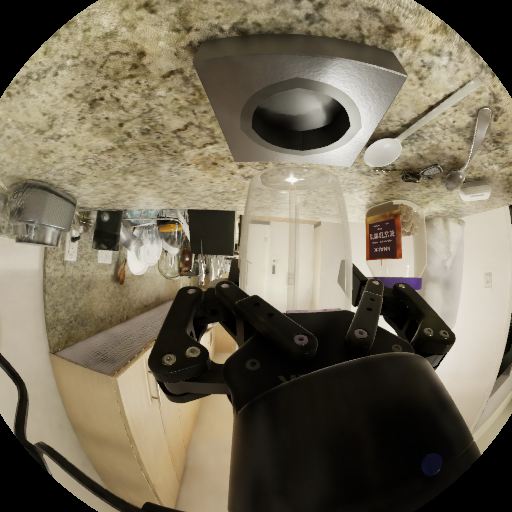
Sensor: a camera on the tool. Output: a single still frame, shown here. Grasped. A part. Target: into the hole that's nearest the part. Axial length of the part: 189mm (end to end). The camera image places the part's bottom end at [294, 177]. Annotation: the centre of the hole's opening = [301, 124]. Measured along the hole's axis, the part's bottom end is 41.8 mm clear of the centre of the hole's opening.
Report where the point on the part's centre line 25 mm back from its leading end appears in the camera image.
[295, 209]
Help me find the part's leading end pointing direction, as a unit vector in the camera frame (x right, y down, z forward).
[0.00, -1.00, -0.09]
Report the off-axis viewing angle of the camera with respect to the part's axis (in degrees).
74
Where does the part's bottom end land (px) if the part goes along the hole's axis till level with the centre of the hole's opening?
[293, 134]
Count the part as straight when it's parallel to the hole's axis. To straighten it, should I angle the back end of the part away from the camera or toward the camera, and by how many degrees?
Toward the camera, 10 degrees
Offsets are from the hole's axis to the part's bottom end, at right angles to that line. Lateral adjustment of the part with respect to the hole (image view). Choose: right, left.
Right
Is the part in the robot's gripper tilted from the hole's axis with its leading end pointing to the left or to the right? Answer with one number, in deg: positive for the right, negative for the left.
-1
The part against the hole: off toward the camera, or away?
away
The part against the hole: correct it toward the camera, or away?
toward the camera
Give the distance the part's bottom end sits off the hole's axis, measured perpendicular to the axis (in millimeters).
14.1
